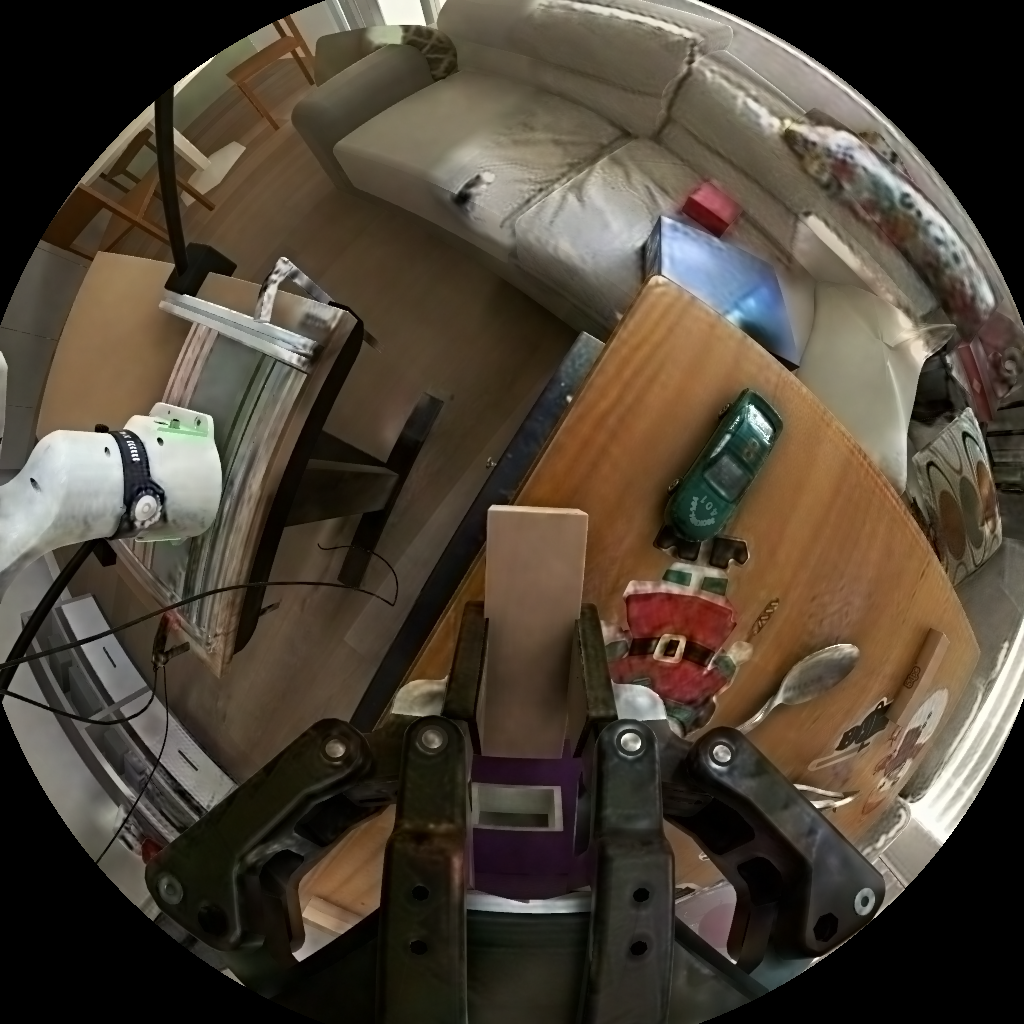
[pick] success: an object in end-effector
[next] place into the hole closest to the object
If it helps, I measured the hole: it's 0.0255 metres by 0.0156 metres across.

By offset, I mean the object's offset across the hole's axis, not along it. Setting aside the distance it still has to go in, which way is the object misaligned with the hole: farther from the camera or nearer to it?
Farther

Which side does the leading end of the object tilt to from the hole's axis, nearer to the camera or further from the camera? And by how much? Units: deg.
nearer, 11 deg

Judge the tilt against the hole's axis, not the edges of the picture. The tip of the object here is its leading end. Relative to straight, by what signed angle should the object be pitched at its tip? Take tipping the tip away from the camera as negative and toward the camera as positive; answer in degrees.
-11°

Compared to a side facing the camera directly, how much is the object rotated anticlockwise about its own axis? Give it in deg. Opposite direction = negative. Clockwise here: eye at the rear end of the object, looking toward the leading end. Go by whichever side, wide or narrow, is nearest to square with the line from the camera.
3
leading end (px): (521, 743)
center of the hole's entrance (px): (515, 807)
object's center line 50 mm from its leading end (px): (531, 601)
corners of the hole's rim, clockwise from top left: (478, 786), (553, 789), (555, 827), (473, 823)
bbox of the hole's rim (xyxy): [473, 786, 555, 827]
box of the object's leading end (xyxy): [480, 728, 561, 759]
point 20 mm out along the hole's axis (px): (518, 776)
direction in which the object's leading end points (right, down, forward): [-0.05, 0.99, 0.10]
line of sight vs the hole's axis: 29 deg
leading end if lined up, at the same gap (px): (517, 779)
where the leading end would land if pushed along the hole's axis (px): (518, 773)
